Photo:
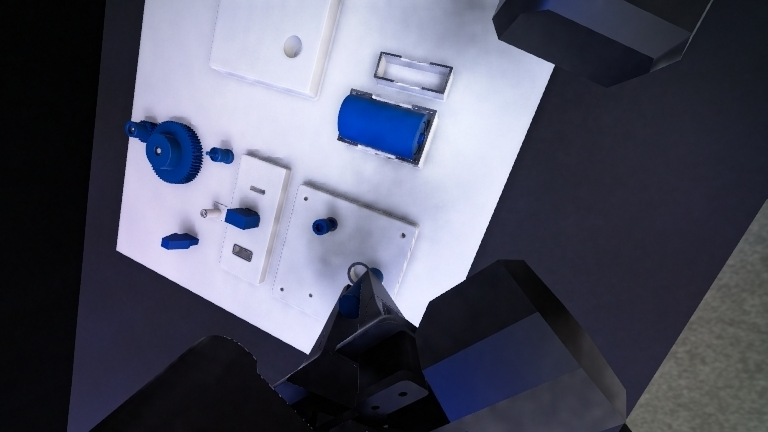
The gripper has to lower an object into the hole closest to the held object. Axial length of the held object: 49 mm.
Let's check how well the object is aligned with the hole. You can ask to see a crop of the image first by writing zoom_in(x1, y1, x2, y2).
zoom_in(310, 230, 410, 330)
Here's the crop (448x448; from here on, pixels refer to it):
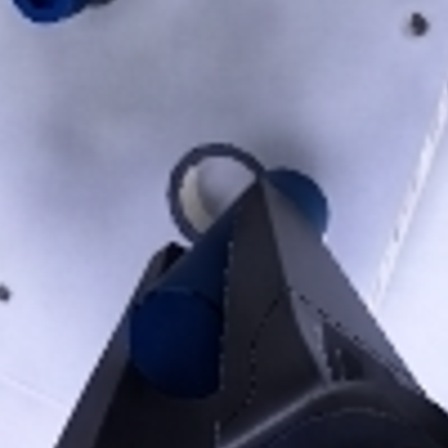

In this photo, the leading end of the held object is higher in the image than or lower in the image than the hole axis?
higher

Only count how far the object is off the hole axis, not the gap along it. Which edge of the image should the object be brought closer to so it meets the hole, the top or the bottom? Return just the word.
bottom
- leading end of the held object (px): (286, 210)
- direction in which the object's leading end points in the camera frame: [0.25, -0.12, 0.96]

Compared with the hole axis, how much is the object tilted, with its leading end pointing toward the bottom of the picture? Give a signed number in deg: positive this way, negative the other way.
-1

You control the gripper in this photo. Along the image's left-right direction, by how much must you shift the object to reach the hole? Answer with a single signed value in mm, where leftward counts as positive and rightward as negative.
+14.6 mm
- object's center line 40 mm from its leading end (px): (204, 313)
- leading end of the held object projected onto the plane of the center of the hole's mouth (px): (295, 199)
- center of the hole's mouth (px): (221, 200)
